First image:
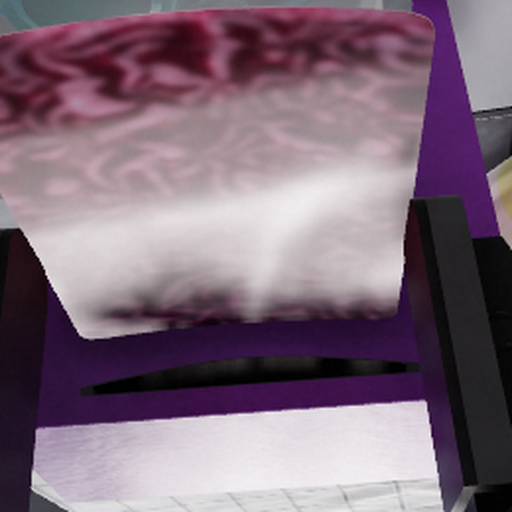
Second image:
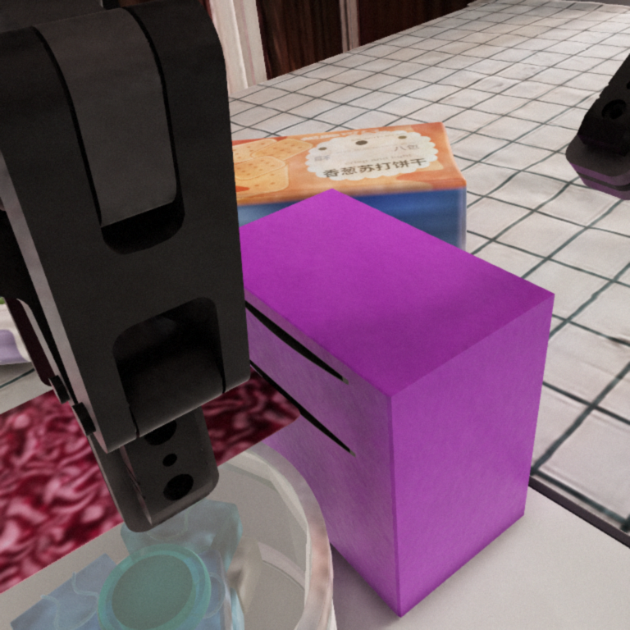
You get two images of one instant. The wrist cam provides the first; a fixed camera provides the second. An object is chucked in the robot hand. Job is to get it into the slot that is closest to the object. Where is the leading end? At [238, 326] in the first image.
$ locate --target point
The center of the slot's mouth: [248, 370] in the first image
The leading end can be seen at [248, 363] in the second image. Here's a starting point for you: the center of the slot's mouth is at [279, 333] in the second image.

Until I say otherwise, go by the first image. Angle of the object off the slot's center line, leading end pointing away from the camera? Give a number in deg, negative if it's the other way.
-1
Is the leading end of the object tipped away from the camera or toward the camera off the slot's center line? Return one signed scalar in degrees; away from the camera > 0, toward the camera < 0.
-1
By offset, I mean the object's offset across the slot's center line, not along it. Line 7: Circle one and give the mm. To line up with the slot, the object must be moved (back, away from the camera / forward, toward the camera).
Forward, toward the camera, 4.1 mm
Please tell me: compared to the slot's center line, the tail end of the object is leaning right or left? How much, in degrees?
right, 1°
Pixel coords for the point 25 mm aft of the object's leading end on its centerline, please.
[227, 265]
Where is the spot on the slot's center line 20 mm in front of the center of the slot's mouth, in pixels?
[239, 331]
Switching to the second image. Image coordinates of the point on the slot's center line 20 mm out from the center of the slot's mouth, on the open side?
[220, 364]
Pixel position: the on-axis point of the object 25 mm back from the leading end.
[169, 406]
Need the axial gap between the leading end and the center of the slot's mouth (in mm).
11.9 mm
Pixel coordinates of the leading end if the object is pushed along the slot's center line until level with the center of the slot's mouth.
[283, 344]
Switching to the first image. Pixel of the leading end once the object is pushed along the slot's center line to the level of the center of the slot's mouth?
[244, 349]
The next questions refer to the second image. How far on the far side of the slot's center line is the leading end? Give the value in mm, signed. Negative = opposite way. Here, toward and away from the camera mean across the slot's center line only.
2.1
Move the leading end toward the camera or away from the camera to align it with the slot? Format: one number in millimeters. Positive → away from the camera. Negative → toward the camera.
-2.1
